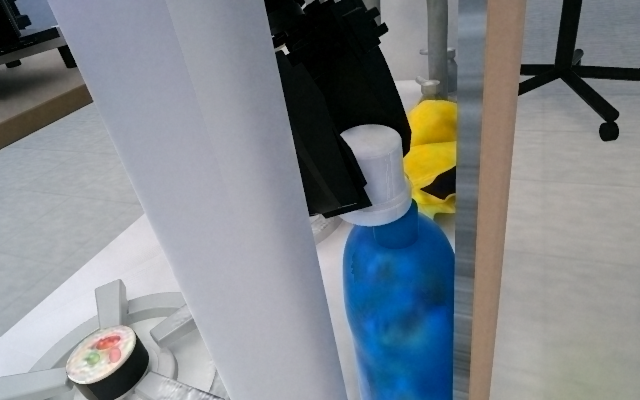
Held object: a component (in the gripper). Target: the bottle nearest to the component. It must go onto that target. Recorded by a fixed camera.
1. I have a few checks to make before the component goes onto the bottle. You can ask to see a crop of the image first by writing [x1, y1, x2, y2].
[290, 110, 450, 270]
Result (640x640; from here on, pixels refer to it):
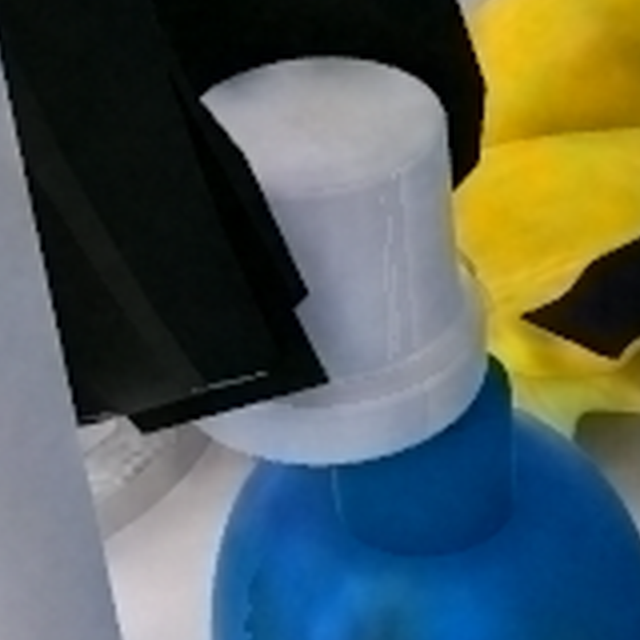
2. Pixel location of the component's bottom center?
[328, 367]
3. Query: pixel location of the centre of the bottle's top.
[415, 383]
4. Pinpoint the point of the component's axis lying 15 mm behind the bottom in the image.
[316, 212]
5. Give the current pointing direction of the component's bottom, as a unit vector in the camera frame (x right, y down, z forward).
[0.14, 0.80, 0.59]
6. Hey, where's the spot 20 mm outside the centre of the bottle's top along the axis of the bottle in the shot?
[397, 171]
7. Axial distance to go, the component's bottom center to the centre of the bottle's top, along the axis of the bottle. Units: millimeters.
3.4 mm
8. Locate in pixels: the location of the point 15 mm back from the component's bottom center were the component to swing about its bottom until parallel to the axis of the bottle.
[309, 208]
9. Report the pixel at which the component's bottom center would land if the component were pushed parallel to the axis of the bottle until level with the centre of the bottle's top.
[332, 400]
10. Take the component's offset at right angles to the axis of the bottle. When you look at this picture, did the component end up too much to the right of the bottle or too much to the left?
left
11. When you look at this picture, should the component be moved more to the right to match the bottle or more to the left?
right
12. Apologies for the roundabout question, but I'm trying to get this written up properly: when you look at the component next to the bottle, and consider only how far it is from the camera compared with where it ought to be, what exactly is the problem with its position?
It's too close to the camera
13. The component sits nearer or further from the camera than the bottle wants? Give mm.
Nearer, 1.2 mm.
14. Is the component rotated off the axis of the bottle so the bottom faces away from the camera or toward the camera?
away
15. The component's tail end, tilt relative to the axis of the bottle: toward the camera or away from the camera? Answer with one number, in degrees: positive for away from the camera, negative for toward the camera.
-3
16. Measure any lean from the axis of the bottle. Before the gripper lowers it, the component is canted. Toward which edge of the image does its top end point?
Right
